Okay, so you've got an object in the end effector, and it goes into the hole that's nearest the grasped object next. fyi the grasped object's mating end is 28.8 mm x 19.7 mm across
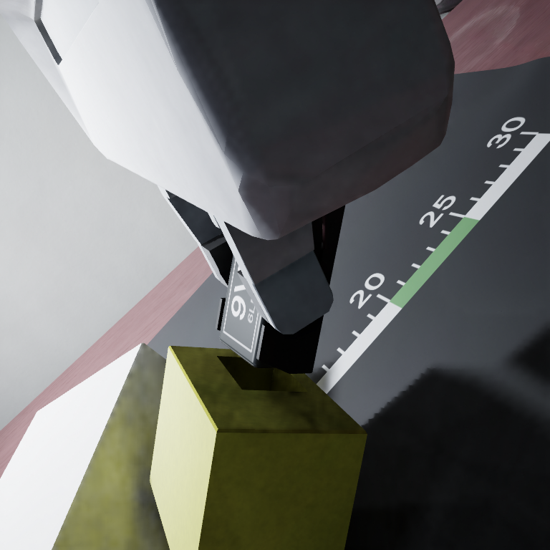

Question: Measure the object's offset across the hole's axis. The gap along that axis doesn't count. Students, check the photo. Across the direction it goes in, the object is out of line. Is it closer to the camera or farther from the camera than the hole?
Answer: Closer
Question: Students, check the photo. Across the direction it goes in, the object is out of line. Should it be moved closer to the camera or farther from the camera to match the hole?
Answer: Farther
